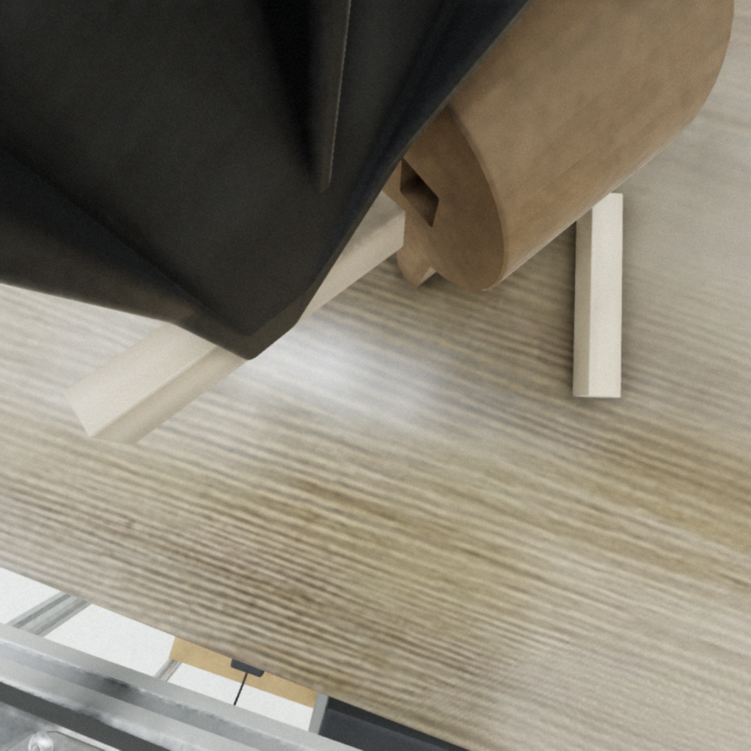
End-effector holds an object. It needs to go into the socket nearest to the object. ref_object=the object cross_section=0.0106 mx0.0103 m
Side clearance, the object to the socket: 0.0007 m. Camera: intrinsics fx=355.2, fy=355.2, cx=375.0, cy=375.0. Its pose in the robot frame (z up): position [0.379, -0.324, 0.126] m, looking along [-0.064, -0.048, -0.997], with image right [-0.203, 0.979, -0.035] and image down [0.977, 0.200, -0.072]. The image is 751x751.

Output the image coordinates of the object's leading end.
[388, 215]
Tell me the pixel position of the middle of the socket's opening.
[418, 194]
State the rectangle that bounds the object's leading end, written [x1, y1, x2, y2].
[372, 181, 406, 247]
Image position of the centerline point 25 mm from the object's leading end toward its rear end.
[295, 282]
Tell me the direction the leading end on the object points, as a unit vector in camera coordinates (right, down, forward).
[0.76, -0.62, 0.20]
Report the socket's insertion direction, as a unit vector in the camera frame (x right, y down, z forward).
[0.78, -0.63, 0.02]
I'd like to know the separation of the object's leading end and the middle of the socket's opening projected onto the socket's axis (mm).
7.6
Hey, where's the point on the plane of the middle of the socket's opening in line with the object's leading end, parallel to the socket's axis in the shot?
[416, 193]
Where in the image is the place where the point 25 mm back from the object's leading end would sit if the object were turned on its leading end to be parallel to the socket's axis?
[297, 288]
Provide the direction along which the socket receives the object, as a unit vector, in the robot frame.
[-0.77, 0.63, 0.00]
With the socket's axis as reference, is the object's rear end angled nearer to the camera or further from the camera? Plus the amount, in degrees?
10 deg nearer
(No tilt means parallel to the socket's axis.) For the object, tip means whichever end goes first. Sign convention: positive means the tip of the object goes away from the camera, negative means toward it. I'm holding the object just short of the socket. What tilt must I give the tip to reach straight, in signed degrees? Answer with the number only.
-10
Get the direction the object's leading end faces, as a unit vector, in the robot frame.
[-0.77, 0.61, -0.18]
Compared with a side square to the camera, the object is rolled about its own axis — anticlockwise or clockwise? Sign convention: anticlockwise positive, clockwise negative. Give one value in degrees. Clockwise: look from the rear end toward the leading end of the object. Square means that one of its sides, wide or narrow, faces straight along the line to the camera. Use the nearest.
+35
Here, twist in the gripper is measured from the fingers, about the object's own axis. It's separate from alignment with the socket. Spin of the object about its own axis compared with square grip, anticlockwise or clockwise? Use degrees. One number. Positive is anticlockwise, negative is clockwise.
+2
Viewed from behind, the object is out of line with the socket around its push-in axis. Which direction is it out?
Counterclockwise
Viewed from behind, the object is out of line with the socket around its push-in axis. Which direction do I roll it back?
Clockwise
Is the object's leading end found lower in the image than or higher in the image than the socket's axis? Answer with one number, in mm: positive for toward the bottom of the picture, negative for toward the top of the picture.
-0.4
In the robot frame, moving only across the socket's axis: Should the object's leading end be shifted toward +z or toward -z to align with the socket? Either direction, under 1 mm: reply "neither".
neither
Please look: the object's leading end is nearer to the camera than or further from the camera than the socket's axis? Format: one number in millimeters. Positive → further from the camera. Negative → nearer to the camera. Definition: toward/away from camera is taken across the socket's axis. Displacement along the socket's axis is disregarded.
+0.5
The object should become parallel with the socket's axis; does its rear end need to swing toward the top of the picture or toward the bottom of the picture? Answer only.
Down
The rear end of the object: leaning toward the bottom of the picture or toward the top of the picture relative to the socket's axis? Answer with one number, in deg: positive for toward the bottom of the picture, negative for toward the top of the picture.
-3
